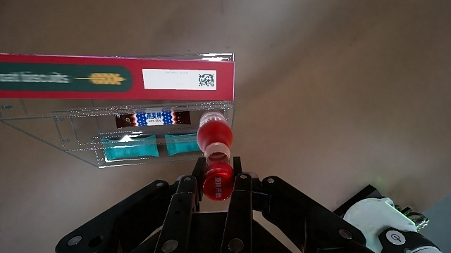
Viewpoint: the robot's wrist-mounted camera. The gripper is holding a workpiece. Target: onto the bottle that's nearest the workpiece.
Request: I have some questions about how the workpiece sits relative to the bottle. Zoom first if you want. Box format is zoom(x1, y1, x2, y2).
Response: zoom(200, 130, 300, 230)
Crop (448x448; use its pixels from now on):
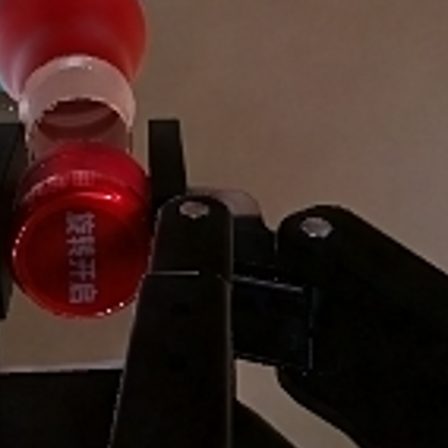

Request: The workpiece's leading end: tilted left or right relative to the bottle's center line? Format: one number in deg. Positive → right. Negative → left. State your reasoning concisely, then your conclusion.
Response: Leading end at (85, 203)
10 mm back along its center line: (83, 229)
If it were straight, that would be at (88, 231)
The difference has a component of 4.9 px left
At about 5.3 px/mm, that's 4.9 / 5.3 = 0.9 mm
Its back end leans asin(0.9 / 10) = 5° that way, so its leading end points right
Answer: 5

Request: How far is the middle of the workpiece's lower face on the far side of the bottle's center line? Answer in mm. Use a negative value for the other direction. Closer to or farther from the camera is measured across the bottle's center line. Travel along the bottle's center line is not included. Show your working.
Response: Leading end at (85, 203), bottle at (81, 143)
Gap along the axis ≈ 17.8 mm
Pushed straight on, it lands at (80, 160)
Its miss has a component of 16.6 px to the far side
Scale that way ≈ 4.04 px/mm
Offset = 16.6 / 4.04 = 4.1 mm
Answer: 4.1
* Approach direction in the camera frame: [-0.10, -0.26, 0.96]
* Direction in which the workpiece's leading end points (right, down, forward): [0.00, -0.21, 0.98]
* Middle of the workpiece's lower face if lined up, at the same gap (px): (85, 184)
